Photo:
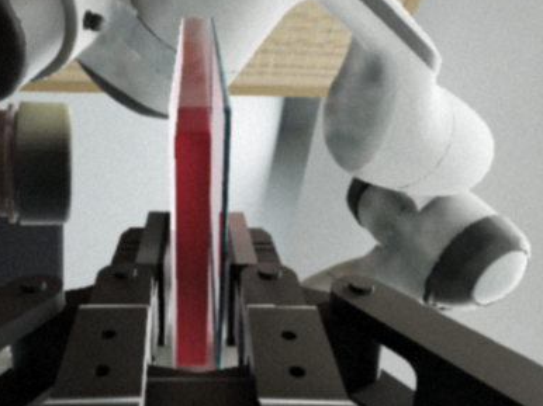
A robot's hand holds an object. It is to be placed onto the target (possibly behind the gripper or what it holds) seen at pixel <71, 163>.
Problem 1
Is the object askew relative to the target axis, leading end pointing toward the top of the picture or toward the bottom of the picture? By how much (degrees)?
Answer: down, 0.4°
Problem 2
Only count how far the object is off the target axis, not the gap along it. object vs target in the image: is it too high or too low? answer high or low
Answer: low
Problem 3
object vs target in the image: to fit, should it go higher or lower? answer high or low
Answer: high
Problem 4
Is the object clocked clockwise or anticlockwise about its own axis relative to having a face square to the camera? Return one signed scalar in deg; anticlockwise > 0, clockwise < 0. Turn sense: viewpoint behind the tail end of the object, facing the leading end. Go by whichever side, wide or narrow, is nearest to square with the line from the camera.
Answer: 24.3
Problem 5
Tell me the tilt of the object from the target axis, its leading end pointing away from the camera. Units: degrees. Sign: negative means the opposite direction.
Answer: 15.0
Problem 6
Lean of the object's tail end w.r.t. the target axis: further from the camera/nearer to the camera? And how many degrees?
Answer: nearer, 15.0°
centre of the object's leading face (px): [178, 169]
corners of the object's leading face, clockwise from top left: [182, 16], [183, 195], [173, 400], [168, 109]
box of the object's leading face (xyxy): [168, 16, 183, 400]
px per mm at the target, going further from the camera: 0.1
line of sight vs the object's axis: 88.3°
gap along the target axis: 37 mm
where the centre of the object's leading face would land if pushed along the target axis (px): [72, 168]
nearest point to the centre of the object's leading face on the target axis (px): [172, 165]
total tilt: 15.0°
